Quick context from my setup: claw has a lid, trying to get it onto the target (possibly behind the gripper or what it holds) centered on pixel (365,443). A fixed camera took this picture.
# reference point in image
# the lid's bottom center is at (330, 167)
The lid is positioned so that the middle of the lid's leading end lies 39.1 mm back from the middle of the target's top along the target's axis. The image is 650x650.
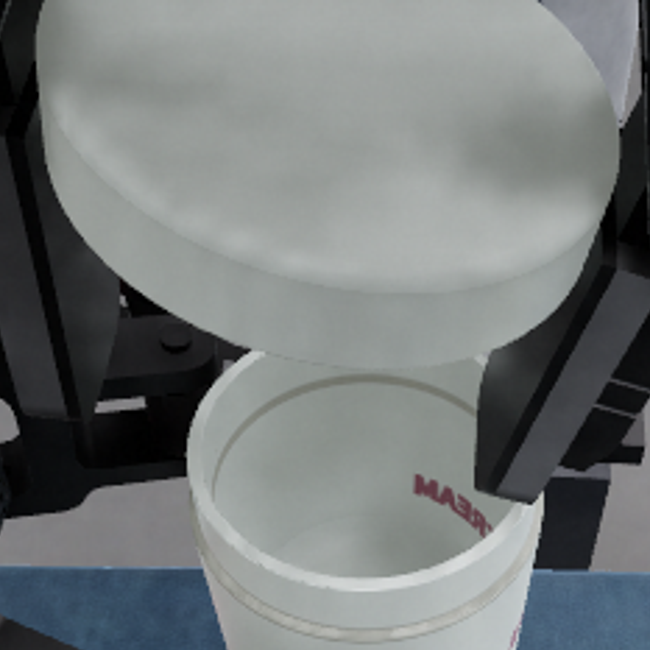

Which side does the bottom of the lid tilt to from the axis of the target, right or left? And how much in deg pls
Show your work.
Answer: Bottom at (330, 167)
10 mm back along its center line: (345, 72)
If it were straight, that would be at (324, 69)
The difference has a component of 20.0 px right
At about 11.08 px/mm, that's 20.0 / 11.08 = 1.8 mm
Its rear end leans asin(1.8 / 10) = 10° that way, so its bottom points left
Answer: 10° left
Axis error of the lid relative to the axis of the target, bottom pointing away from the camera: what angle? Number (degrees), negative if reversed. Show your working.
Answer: If it were straight, the lid would be seen about 54° from end-on
It's seen about 53° from end-on
Its rear end leans 54 - 53 = 1° toward the camera, so its bottom points away from the camera
Answer: 1
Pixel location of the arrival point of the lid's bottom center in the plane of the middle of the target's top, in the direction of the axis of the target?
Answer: (347, 440)
